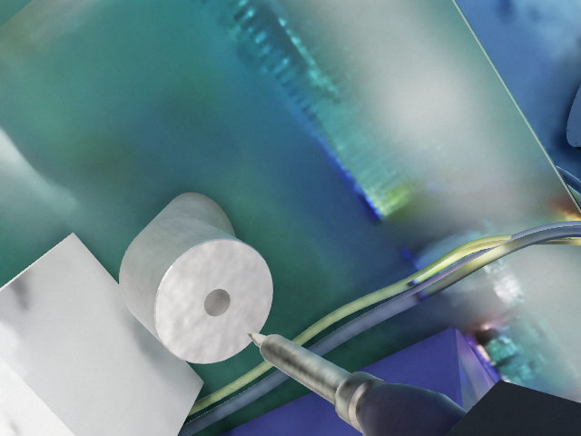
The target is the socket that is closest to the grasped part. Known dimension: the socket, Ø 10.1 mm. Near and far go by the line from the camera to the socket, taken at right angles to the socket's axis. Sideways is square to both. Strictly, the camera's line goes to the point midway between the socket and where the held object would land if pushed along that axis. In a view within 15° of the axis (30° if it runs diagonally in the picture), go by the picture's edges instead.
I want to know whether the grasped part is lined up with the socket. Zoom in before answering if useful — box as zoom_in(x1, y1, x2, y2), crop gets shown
zoom_in(160, 230, 330, 400)
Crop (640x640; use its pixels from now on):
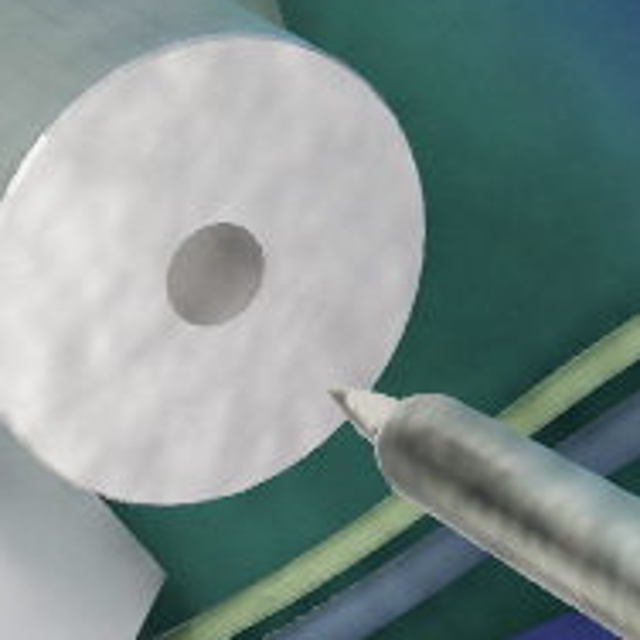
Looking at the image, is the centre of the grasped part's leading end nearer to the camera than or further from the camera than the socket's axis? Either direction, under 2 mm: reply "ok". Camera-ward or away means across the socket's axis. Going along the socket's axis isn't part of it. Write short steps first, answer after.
Leading end at (333, 391), socket at (215, 274)
Gap along the axis ≈ 25.6 mm
Pushed straight in, it lands at (200, 290)
Its miss has a component of 2.8 px nearer to the camera
Scale that way ≈ 9.07 px/mm
Offset = 2.8 / 9.07 = 0.3 mm
So: ok
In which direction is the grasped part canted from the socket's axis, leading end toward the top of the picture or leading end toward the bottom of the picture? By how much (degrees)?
3 degrees down
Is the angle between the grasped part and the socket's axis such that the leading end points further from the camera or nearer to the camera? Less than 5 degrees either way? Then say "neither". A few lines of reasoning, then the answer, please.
Leading end at (333, 391)
30 mm back along its center line: (509, 495)
If it were straight, that would be at (526, 537)
The difference has a component of 35.8 px nearer to the camera
At about 10.2 px/mm, that's 35.8 / 10.2 = 3.5 mm
Its tail end leans asin(3.5 / 30) = 7° that way, so its leading end points further from the camera
So: Further
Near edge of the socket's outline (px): (178, 246)
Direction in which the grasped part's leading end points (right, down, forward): [-0.49, -0.10, 0.87]
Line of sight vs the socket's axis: 33 degrees
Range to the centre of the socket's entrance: 23.4 cm
